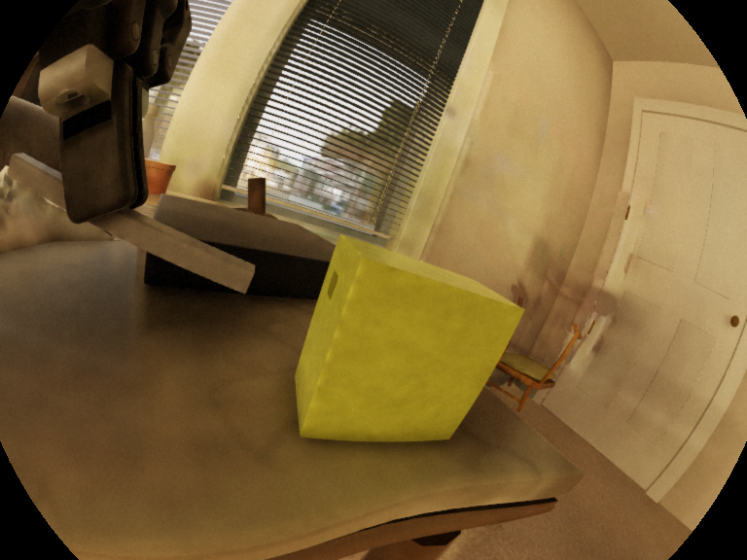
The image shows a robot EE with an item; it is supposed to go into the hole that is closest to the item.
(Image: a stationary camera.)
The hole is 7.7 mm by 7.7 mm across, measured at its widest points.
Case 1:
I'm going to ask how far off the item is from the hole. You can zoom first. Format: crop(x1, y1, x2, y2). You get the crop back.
crop(110, 180, 350, 420)
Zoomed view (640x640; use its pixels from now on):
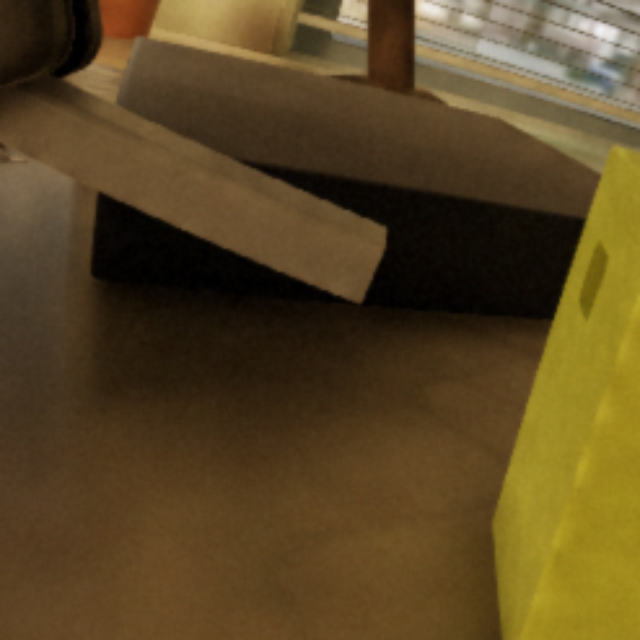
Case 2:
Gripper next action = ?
Tilt the item's tail end 7.4 degrees toward the bottom of the picture and 9.5 degrees away from the viewer, pivoting on its leading end. Twist it 2.0 degrees anticlockwise, as seen from its tail end. Move the item 4.5 mm toward the top of the picture. Then push it straight in.
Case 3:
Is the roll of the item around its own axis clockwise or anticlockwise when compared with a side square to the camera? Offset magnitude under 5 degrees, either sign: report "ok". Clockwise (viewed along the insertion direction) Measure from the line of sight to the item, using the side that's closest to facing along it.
Clockwise
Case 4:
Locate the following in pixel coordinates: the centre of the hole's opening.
(592, 279)
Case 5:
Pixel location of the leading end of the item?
(373, 265)
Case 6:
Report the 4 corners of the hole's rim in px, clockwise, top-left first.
(598, 236), (609, 258), (586, 325), (577, 299)
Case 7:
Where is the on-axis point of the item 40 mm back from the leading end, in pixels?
(39, 114)
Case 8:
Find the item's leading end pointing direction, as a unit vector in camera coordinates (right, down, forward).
[0.79, 0.37, 0.49]
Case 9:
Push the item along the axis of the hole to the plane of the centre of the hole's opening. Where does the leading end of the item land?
(581, 319)
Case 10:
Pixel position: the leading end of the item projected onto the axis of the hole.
(384, 223)
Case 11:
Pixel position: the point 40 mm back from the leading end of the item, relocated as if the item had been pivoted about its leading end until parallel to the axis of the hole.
(46, 169)
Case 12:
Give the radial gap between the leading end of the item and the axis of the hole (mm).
4.5 mm
